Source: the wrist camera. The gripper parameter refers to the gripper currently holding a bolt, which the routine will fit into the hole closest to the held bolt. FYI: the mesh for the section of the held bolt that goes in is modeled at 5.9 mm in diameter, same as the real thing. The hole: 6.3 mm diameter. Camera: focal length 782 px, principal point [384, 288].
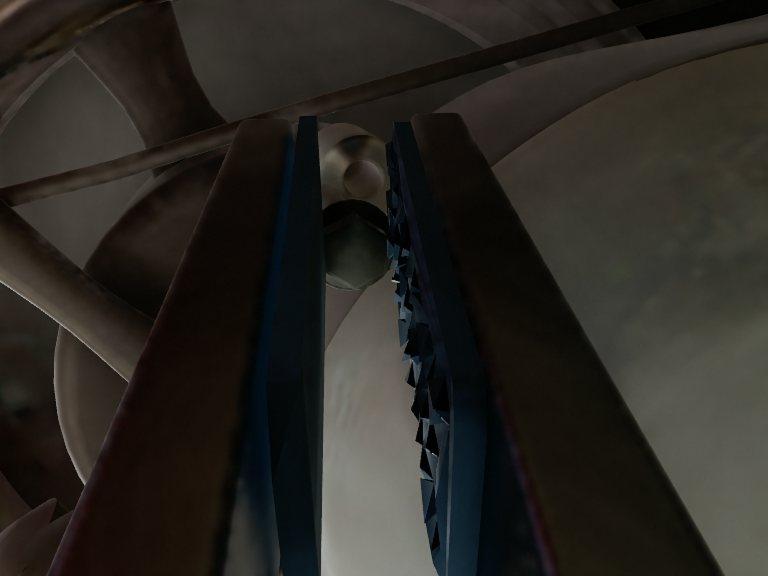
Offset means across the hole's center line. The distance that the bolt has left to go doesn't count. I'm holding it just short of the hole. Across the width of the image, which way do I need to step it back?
To the right.
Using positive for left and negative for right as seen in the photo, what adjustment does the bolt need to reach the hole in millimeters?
-7 mm
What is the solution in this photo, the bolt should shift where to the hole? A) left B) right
B
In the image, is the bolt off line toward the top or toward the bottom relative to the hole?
Toward the bottom
